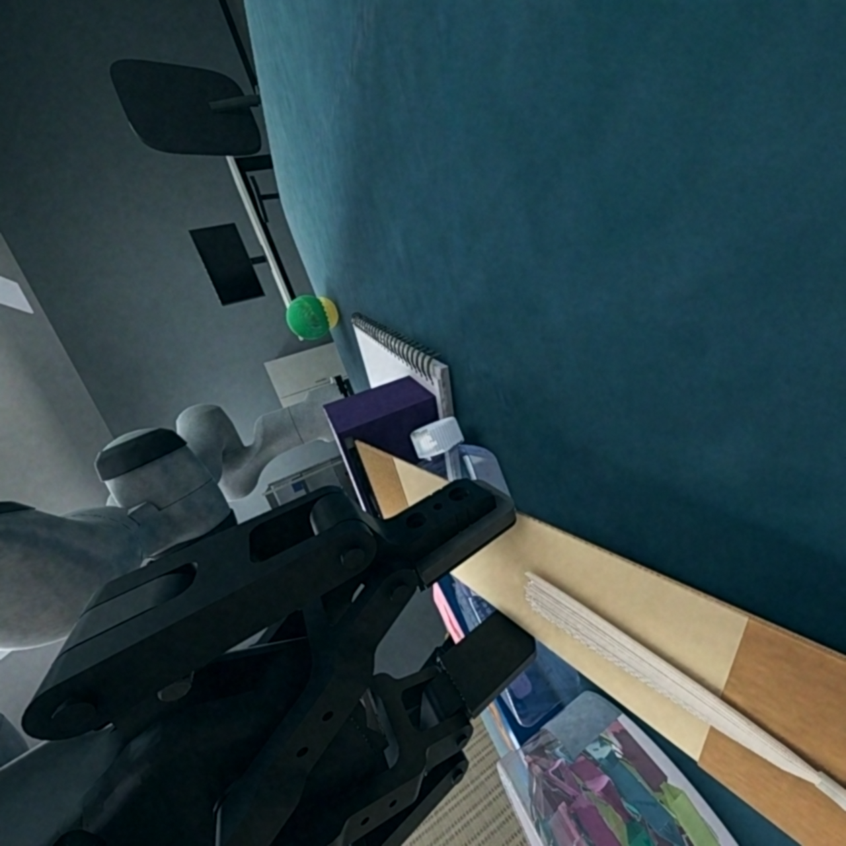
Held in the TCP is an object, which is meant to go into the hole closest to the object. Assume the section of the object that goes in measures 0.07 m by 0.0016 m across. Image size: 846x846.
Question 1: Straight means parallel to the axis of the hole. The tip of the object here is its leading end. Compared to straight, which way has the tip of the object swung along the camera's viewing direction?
Away from the camera
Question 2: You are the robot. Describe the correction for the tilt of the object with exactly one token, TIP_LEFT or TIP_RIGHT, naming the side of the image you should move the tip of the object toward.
TIP_RIGHT
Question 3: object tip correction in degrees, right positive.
17
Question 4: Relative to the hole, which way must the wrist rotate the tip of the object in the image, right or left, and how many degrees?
Right, 17 degrees
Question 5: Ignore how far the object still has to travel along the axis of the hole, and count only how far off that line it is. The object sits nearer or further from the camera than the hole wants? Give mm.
Nearer, 8.9 mm.
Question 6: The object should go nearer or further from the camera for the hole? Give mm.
Further, 8.9 mm.
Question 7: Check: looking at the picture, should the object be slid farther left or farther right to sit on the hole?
Farther left
